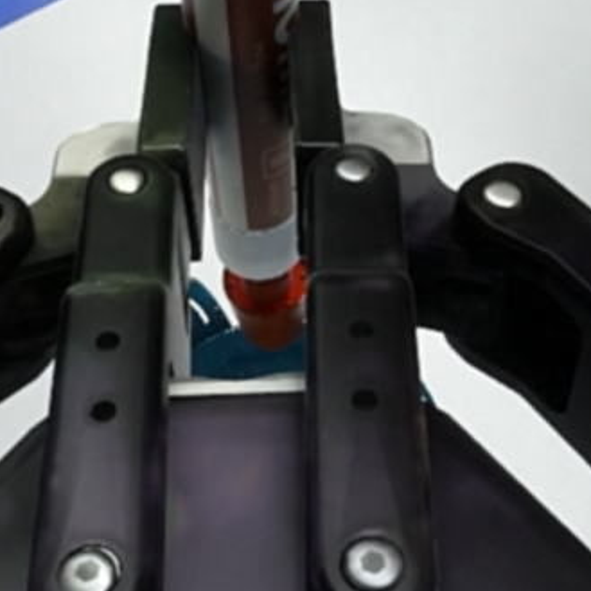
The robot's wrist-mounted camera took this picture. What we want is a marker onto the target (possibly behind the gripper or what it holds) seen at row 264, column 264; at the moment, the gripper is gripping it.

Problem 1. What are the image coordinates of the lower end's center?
[259, 241]

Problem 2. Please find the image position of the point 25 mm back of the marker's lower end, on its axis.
[253, 167]

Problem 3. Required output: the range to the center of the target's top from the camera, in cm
24.1 cm

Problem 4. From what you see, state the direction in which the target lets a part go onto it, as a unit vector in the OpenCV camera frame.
[0.05, 0.51, 0.86]

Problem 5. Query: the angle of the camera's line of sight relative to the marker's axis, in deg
32.6 deg

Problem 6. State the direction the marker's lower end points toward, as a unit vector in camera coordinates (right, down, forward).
[0.04, 0.57, 0.82]

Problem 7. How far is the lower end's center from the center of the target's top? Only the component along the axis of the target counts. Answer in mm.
10.2 mm

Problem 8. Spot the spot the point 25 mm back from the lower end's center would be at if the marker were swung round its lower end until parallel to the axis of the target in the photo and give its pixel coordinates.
[250, 174]

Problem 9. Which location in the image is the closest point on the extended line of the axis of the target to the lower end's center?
[261, 240]

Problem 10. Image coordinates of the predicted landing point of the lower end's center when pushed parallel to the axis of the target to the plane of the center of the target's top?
[262, 265]

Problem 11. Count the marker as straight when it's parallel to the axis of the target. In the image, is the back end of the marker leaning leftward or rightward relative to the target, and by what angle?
Rightward, 1.6°

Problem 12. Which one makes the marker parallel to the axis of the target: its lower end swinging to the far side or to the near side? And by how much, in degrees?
Far side, 3.7 deg

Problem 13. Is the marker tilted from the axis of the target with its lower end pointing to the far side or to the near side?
Near side
